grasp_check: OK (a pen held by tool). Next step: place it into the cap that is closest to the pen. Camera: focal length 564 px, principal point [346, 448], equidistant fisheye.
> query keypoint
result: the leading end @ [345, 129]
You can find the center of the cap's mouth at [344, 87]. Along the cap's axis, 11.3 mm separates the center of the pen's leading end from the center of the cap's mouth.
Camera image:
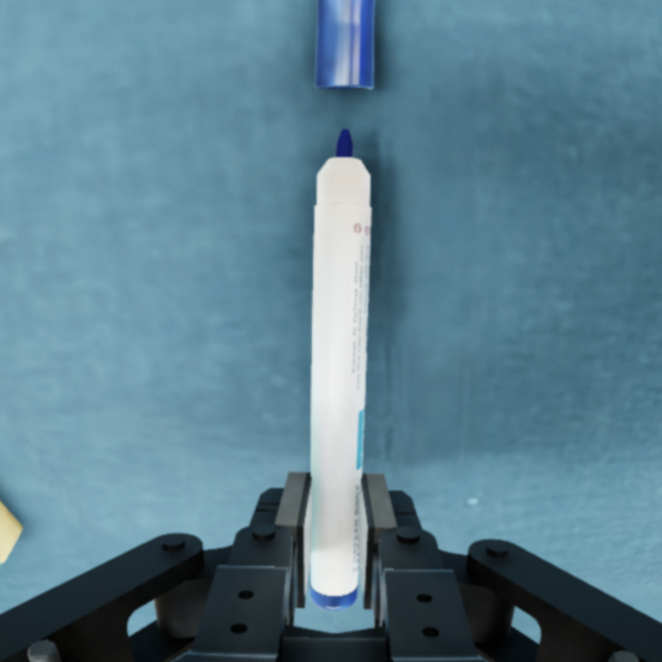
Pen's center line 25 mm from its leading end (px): [342, 225]
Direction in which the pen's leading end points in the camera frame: [0.03, -0.95, -0.32]
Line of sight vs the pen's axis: 76.0°
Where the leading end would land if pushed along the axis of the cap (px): [346, 86]
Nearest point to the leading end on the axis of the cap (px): [343, 129]
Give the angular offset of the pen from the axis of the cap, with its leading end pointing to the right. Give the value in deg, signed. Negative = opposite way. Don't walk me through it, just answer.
0.5
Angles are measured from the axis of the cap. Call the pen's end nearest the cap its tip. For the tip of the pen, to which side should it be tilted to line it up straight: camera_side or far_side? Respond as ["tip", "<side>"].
["tip", "camera_side"]
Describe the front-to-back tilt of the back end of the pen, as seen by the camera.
Leaning toward the camera
